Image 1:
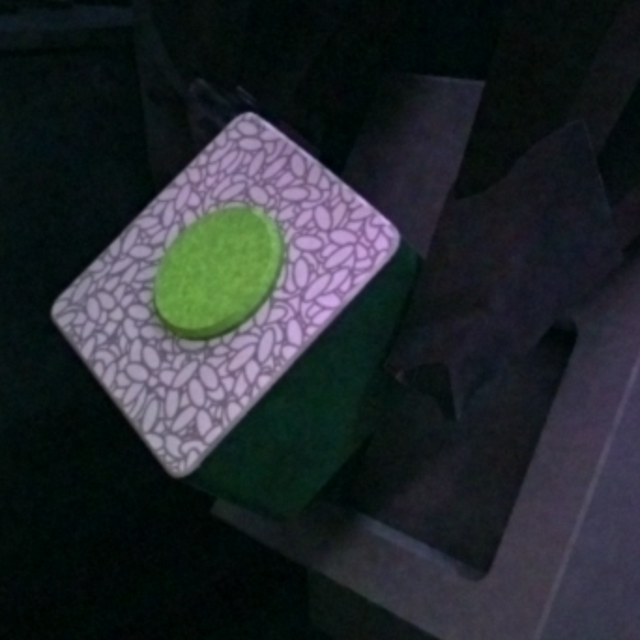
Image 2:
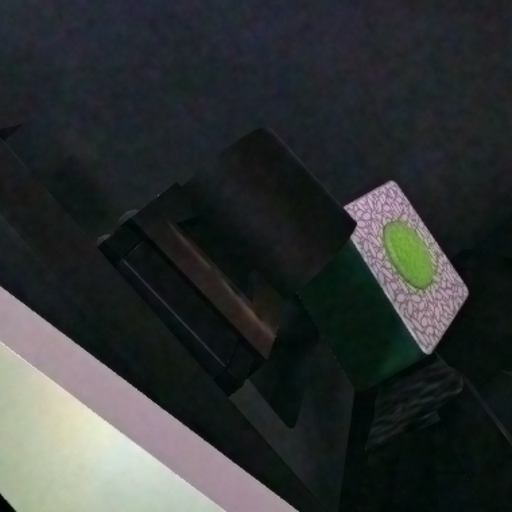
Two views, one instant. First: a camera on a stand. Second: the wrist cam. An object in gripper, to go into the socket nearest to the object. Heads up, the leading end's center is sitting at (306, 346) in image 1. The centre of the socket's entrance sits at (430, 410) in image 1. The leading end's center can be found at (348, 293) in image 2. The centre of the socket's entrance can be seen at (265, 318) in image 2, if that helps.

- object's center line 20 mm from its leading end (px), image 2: (405, 258)
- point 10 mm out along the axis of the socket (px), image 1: (392, 395)
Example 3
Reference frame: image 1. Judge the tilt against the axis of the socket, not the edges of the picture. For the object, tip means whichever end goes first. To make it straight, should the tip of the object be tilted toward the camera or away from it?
The tip should be tilted 6° toward the camera.
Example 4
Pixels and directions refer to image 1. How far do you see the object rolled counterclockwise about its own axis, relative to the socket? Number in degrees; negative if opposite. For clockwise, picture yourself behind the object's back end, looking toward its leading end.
-18
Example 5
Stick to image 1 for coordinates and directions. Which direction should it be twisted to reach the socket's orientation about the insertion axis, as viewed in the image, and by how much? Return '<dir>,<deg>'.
counterclockwise,18
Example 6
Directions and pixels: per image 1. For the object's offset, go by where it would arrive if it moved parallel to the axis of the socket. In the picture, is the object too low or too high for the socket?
It's too high in the picture.
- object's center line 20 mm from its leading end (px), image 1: (220, 279)
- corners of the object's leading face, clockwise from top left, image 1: (326, 190), (482, 316), (283, 533), (151, 373)
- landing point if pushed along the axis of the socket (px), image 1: (410, 391)
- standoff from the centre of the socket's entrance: 25 mm
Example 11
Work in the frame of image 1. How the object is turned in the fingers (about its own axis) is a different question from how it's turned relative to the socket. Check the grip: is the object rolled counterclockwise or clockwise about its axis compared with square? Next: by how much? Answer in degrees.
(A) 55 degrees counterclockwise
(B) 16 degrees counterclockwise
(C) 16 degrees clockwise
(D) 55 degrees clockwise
C
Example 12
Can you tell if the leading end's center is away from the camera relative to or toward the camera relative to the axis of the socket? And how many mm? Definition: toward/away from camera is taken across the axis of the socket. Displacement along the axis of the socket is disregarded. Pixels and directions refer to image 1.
away, 5 mm
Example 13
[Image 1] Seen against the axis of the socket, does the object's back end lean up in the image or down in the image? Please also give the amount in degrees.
up, 10 degrees
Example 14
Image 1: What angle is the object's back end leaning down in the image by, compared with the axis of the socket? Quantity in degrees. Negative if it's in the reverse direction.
-10
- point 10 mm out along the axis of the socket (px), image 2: (293, 301)
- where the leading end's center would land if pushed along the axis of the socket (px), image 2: (275, 337)
